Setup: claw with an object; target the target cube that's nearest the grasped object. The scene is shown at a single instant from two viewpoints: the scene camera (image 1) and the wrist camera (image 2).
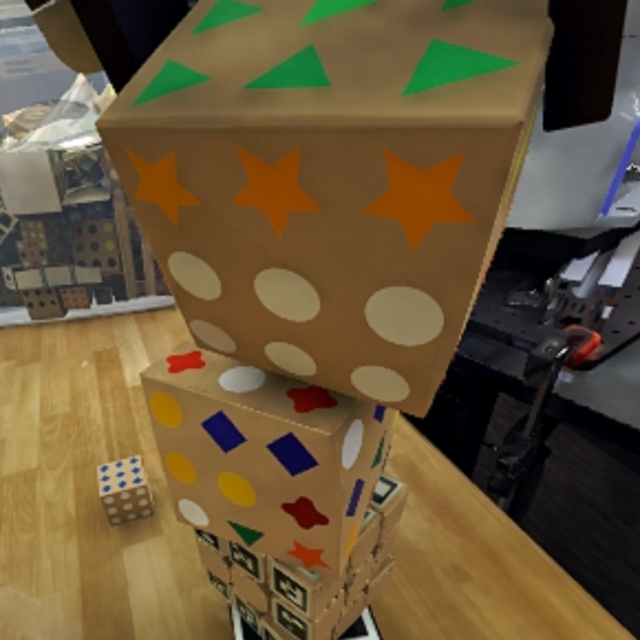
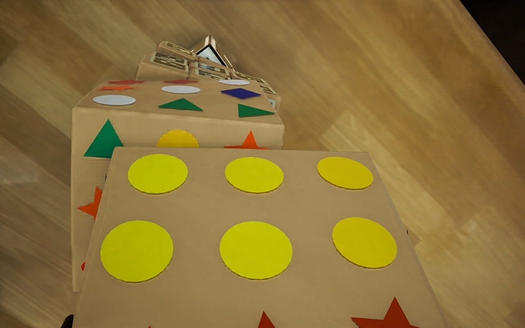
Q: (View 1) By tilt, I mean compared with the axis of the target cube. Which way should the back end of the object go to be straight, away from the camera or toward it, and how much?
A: Away from the camera, 22 degrees.

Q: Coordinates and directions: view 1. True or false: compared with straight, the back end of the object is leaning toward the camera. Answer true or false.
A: true

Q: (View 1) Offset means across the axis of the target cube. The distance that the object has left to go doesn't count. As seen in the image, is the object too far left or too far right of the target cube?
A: Too far right

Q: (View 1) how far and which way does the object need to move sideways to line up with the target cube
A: 16.6 mm left

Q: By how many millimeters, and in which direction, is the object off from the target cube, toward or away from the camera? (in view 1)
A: 3.3 mm toward the camera

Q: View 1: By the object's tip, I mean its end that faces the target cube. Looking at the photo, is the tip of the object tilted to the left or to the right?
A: To the right.

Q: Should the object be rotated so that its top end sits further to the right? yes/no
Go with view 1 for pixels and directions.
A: yes

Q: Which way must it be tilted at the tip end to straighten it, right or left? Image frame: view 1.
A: left

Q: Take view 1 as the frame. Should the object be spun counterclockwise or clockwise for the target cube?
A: Clockwise
